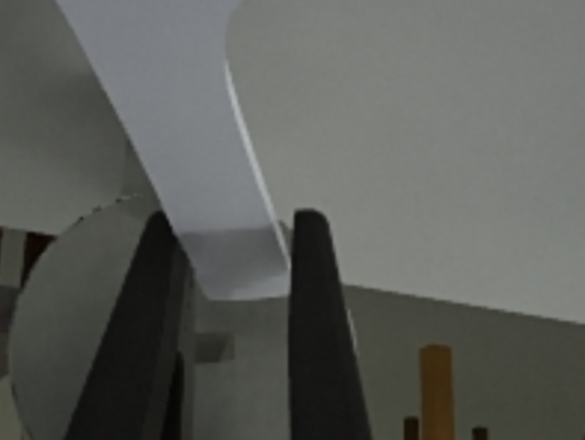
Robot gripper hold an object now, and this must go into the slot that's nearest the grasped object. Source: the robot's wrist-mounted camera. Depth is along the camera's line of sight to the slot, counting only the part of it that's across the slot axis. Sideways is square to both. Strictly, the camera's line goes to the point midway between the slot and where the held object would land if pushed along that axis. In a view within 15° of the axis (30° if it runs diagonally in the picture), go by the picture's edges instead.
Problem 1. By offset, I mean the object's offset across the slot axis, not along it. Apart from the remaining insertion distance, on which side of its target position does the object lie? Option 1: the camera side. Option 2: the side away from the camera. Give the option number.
2
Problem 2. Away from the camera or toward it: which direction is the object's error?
Away from the camera.
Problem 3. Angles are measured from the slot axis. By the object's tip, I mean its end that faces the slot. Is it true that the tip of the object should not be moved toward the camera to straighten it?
No
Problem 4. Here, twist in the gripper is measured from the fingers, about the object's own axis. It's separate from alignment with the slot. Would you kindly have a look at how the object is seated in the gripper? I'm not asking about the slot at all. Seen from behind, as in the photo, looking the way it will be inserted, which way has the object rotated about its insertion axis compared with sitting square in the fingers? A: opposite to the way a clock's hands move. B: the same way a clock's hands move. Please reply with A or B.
A
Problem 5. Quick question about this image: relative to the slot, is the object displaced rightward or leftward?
It's displaced rightward.
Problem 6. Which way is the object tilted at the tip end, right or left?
Right
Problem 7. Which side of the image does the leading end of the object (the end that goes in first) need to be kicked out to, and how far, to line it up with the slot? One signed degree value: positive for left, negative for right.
9°
